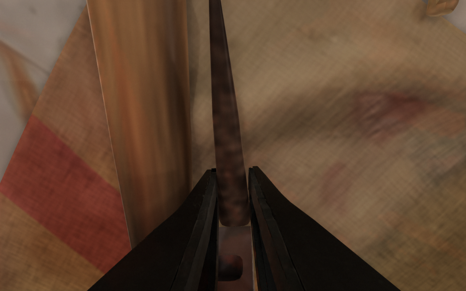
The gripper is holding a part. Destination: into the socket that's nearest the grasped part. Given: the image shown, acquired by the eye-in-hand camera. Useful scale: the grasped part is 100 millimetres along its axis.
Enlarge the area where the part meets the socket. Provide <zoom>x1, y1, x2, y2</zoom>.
<zoom>90, 11, 370, 291</zoom>
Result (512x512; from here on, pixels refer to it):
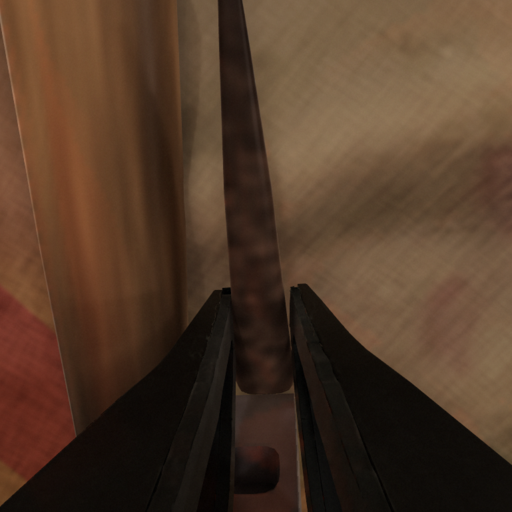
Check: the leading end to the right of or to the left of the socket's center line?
right
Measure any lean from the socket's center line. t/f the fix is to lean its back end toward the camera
false
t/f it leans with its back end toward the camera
true
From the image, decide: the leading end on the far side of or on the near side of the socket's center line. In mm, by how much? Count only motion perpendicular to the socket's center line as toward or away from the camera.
near side, 2.0 mm
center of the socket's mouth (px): (249, 468)
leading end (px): (265, 375)
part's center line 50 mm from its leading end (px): (250, 210)
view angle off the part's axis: 47.8°
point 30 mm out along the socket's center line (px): (240, 386)
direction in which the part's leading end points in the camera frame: [0.08, 0.92, 0.37]
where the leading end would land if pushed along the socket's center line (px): (274, 469)
